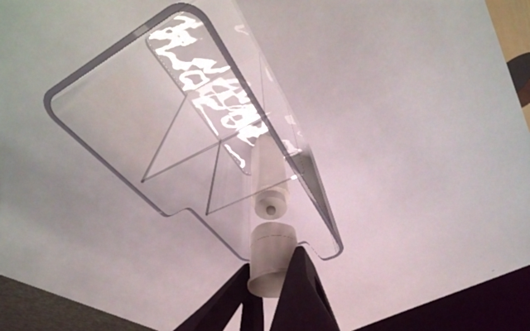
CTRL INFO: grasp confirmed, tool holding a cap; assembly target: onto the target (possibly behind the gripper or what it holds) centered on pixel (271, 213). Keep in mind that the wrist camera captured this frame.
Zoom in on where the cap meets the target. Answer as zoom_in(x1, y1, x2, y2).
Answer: zoom_in(200, 190, 320, 310)
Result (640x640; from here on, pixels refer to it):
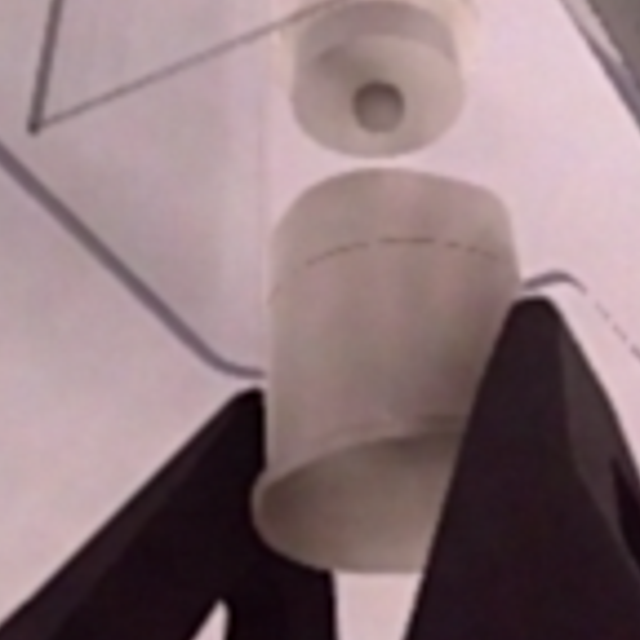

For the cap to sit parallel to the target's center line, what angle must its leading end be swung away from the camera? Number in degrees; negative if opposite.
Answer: 6

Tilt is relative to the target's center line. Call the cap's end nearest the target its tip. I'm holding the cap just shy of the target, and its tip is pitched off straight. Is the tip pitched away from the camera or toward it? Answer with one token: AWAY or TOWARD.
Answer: TOWARD

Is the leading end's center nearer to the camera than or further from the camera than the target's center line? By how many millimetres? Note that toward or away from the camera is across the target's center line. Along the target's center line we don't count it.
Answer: 2.8 mm nearer

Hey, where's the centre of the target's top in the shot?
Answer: (380, 125)

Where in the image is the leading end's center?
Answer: (387, 240)

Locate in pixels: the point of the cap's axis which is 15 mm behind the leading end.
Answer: (401, 385)

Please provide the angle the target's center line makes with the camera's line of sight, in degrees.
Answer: 47

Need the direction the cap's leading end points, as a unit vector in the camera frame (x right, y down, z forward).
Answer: [-0.06, -0.67, 0.74]

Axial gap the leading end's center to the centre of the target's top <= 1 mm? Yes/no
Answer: no

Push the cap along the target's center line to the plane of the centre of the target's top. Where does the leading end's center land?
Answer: (377, 107)

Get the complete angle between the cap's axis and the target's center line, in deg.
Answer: 6
